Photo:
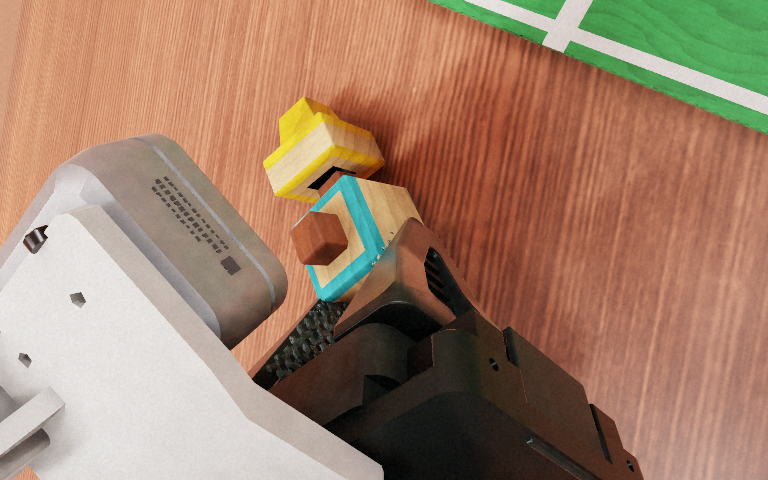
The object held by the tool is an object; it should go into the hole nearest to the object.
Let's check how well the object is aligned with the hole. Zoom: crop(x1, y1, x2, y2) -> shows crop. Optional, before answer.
crop(270, 130, 420, 280)
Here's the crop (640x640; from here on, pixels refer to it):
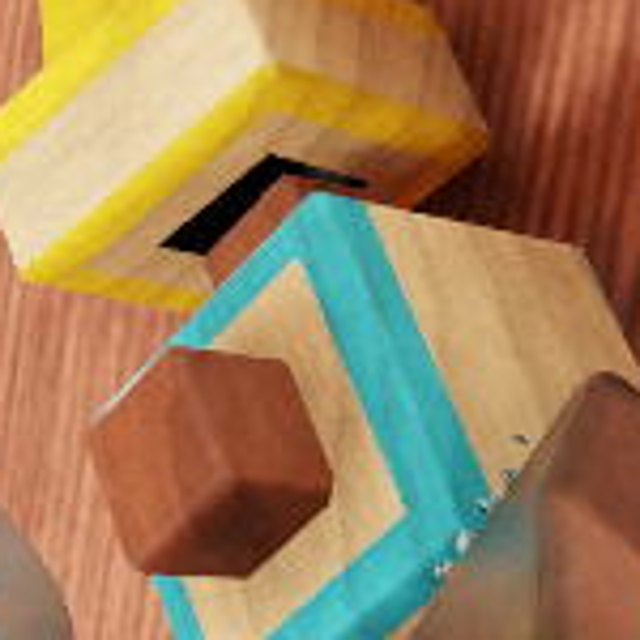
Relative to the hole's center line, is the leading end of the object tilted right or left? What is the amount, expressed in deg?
0°
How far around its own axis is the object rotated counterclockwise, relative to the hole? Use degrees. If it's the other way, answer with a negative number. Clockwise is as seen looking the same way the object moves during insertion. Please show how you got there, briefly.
Across its leading end, its midline runs from [247, 268] to [340, 172]
Matched to the hole, that would run from [240, 266] to [346, 174]
So it's rolled about 7° counterclockwise
Answer: 7
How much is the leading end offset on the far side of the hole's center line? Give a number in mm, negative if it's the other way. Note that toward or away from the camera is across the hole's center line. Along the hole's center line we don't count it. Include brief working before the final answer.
Leading end at [292, 221], hole at [265, 214]
Gap along the axis ≈ 1.8 mm
Pushed straight in, it lands at [285, 204]
Its miss has a component of 1.2 px toward the camera
Scale that way ≈ 5.42 px/mm
Offset = 1.2 / 5.42 = 0.2 mm
Answer: -0.2
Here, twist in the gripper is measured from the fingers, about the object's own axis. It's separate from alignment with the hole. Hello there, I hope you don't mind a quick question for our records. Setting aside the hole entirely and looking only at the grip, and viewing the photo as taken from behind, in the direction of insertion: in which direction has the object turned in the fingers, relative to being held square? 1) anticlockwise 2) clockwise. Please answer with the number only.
1
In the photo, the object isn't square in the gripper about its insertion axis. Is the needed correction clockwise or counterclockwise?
Clockwise
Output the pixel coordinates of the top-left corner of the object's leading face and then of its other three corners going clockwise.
[280, 159], [396, 185], [304, 278], [188, 258]
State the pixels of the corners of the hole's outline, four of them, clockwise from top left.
[155, 246], [269, 152], [373, 182], [262, 270]
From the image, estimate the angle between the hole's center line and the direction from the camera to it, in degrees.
62°
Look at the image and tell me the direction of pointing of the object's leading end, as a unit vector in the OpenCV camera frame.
[-0.37, -0.83, 0.42]
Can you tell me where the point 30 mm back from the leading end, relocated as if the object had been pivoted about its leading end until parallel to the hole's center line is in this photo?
[422, 523]
